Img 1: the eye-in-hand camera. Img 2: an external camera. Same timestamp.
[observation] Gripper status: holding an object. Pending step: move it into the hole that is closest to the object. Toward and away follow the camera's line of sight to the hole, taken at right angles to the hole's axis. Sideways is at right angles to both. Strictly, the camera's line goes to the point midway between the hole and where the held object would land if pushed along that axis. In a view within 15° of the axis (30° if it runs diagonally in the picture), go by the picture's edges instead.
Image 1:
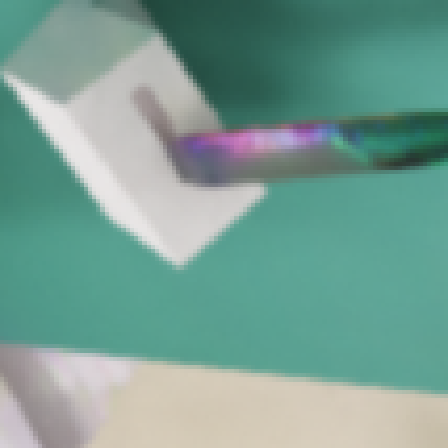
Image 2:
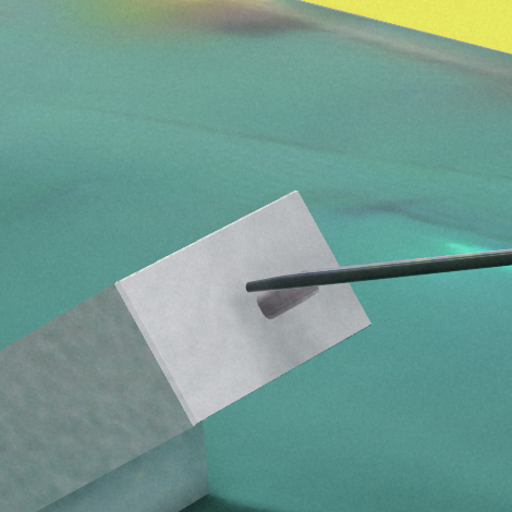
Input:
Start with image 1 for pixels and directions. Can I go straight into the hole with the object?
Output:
No. Tilt the object's tail end 19.5 degrees toward the bottom of the picture and 3.1 degrees to the near side, pivoting on its leading end. Roll it 11.5 degrees counterclockwise, as seen from its tail end. Move the object 6.9 mm toward the top of the picture and 7.8 mm to the near side. Then guide it straight in.
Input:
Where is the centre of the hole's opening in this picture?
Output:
(154, 114)
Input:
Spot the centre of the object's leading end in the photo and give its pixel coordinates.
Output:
(175, 162)
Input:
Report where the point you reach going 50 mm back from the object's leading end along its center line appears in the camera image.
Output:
(328, 147)
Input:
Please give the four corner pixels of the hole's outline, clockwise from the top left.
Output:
(128, 95), (145, 82), (180, 133), (164, 147)
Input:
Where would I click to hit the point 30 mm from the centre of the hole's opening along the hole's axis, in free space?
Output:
(213, 144)
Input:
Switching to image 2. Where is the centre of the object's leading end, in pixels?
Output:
(263, 284)
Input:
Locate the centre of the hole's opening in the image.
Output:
(288, 294)
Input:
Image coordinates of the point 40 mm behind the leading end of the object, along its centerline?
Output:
(475, 262)
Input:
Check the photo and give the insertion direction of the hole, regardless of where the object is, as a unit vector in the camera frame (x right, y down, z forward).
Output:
[-0.66, 0.36, 0.66]
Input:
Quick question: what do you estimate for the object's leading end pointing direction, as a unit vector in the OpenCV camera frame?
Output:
[-0.82, 0.08, 0.56]
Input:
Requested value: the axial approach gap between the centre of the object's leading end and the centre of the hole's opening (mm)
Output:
5.1 mm
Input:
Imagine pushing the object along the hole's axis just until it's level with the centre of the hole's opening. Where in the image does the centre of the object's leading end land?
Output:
(242, 296)
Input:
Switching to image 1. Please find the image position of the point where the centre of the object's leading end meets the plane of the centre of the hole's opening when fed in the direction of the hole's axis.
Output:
(165, 157)
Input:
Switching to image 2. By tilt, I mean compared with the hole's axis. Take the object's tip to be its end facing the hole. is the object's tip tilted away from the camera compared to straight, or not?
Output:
no
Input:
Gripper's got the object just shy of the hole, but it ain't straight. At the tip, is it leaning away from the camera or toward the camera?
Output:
Toward
